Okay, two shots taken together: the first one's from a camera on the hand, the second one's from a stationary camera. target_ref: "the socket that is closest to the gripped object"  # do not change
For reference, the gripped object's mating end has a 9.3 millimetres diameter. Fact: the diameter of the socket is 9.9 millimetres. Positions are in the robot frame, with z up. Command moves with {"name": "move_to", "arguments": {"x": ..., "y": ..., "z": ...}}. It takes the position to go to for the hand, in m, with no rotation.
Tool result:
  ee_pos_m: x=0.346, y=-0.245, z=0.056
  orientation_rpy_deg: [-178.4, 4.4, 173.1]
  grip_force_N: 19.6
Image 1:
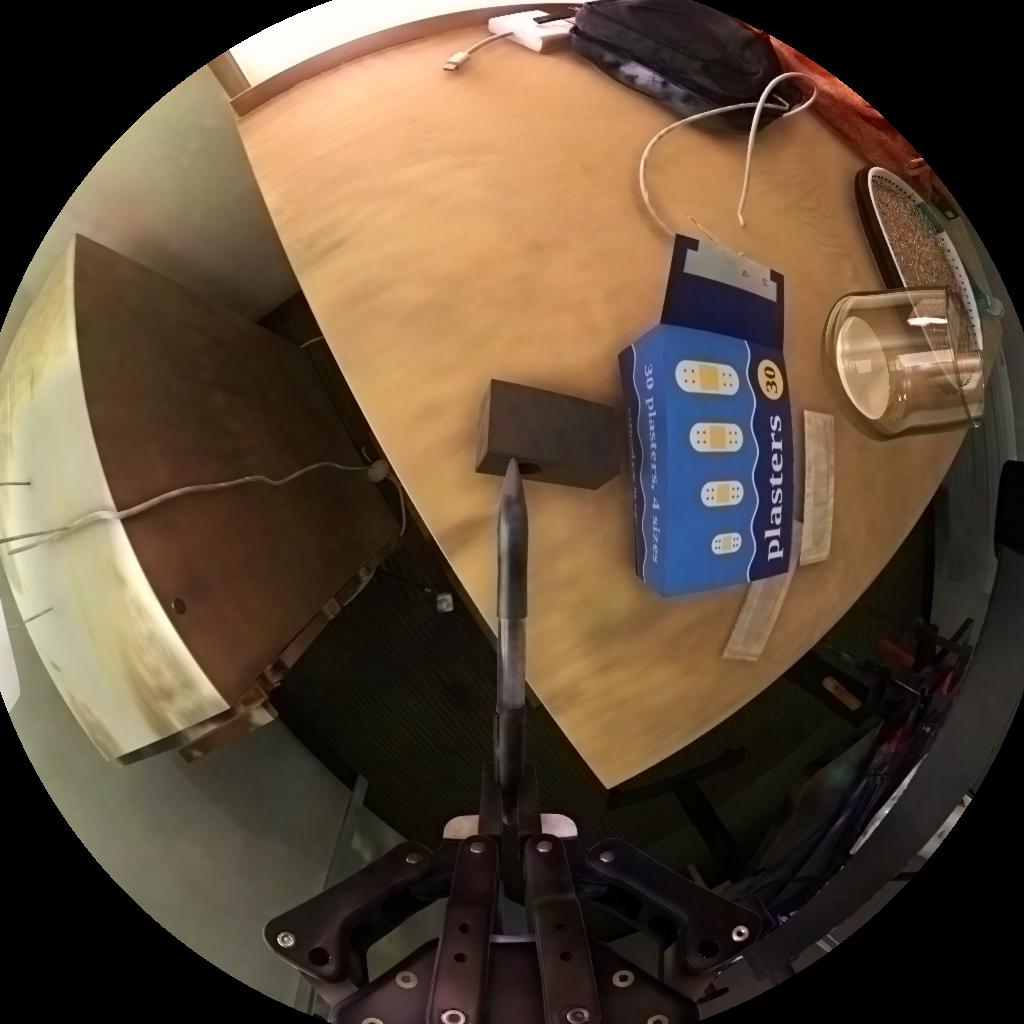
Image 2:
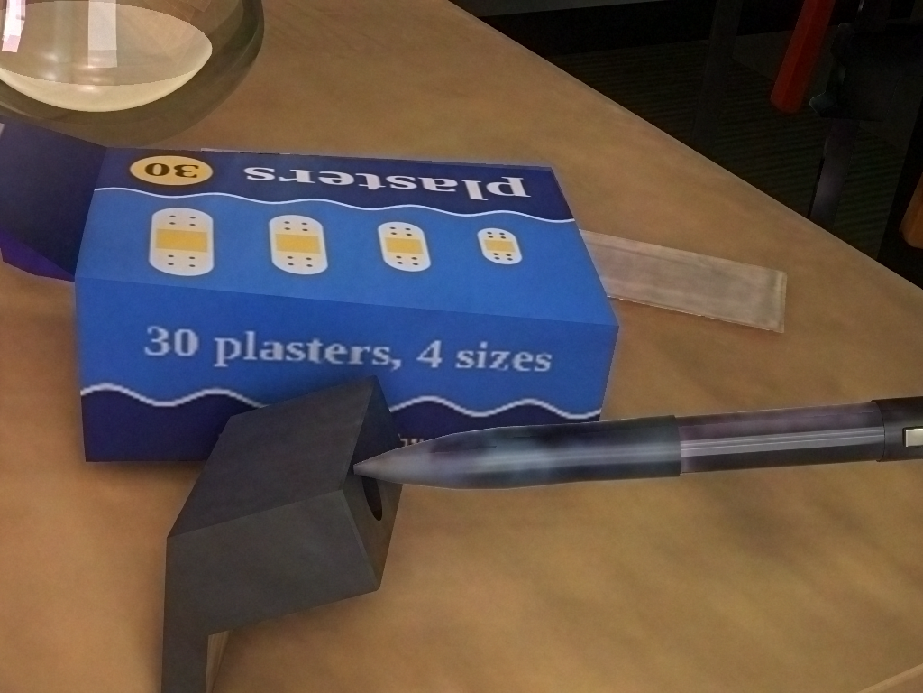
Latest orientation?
[-178.4, 4.4, 173.1]
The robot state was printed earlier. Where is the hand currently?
x=0.346, y=-0.245, z=0.056
